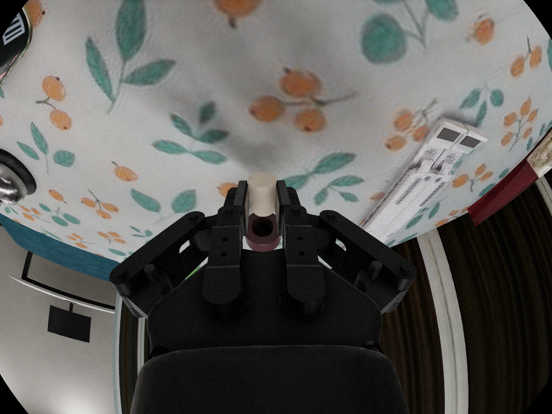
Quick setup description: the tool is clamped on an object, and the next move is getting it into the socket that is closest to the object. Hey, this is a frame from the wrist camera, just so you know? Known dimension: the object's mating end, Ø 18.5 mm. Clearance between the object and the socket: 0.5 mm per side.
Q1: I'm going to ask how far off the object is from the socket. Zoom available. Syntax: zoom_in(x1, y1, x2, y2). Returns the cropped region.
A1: zoom_in(220, 160, 320, 260)
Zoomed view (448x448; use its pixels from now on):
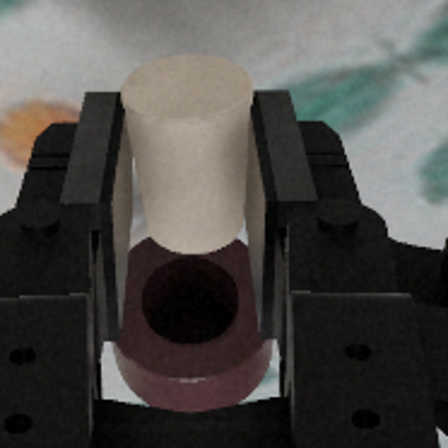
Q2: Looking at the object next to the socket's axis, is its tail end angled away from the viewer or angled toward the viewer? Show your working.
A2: Leading end at (195, 224)
20 mm back along its center line: (189, 122)
If it were straight, that would be at (191, 154)
The difference has a component of 37.4 px away from the viewer
At about 5.32 px/mm, that's 37.4 / 5.32 = 7.0 mm
Its tail end leans asin(7.0 / 20) = 20° that way, so its leading end points toward the viewer
Answer: away
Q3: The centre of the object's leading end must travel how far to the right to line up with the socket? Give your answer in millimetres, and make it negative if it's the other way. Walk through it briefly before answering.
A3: Leading end at (195, 224), socket at (190, 299)
Gap along the axis ≈ 35.9 mm
Pushed straight in, it lands at (200, 319)
Its miss has a component of 9.4 px to the right
Scale that way ≈ 5.03 px/mm
Offset = 9.4 / 5.03 = 1.9 mm
Answer: -1.9
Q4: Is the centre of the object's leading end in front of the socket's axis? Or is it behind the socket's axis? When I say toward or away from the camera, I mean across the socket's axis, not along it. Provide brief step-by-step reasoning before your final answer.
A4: Leading end at (195, 224), socket at (190, 299)
Gap along the axis ≈ 35.9 mm
Pushed straight in, it lands at (200, 319)
Its miss has a component of 20.5 px toward the viewer
Scale that way ≈ 4.52 px/mm
Offset = 20.5 / 4.52 = 4.5 mm
Answer: in front
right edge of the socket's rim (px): (238, 296)
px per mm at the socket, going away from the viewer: 4.5
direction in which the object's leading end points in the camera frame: [0.02, 0.79, 0.61]
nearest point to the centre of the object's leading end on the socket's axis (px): (182, 202)
